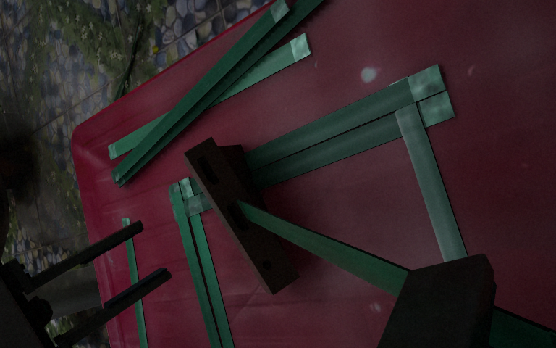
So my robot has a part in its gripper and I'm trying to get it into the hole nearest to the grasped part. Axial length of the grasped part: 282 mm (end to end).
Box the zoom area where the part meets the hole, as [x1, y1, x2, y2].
[190, 160, 290, 260]
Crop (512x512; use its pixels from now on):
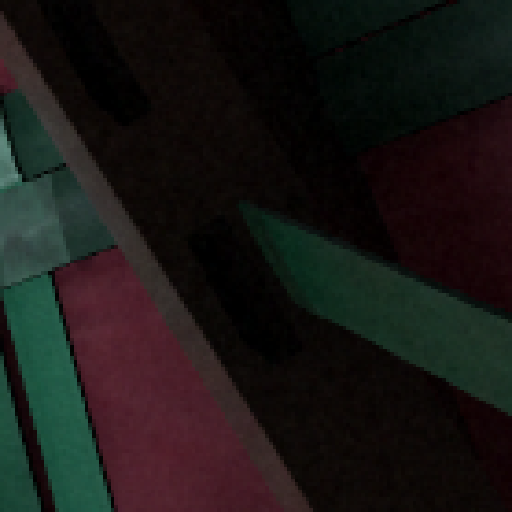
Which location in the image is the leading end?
[268, 253]
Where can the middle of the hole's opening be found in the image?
[243, 293]
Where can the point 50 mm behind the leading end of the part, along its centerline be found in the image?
[370, 302]
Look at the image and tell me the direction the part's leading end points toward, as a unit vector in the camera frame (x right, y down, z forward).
[-0.29, -0.05, 0.96]
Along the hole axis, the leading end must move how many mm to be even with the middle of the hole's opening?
Hard to tell when looking along the axis: probably 0 to 13 mm. A side view would help.
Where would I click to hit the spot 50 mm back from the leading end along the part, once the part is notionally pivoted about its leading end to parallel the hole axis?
[312, 213]
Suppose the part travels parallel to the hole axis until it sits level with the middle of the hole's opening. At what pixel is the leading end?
[267, 255]
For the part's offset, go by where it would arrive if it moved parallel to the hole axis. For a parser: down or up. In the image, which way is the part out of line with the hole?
up
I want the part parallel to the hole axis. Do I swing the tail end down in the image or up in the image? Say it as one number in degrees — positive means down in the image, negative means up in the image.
-11.3
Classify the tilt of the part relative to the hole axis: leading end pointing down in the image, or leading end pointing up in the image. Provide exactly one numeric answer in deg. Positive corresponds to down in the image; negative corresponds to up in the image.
-11.3
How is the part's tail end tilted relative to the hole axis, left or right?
Right
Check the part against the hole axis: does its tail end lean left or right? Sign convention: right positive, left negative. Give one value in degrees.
7.8
